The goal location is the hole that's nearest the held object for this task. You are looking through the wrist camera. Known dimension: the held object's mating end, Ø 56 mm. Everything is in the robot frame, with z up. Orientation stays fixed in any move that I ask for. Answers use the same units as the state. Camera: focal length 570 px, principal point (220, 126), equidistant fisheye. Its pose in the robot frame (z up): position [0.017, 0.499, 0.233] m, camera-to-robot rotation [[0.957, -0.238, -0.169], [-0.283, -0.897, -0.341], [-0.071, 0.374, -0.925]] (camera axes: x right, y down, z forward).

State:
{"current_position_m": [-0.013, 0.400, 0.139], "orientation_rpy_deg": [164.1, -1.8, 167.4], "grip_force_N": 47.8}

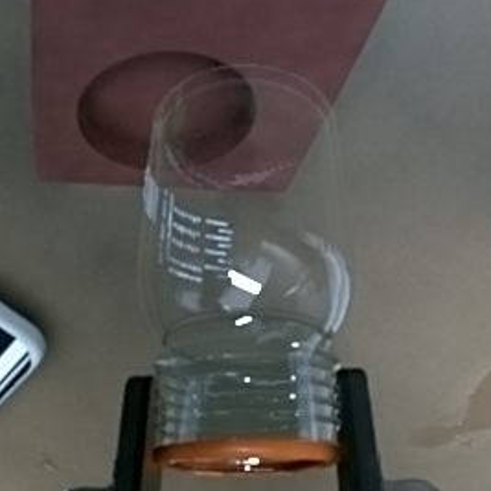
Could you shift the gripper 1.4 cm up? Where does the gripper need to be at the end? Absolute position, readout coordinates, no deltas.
[-0.013, 0.400, 0.153]
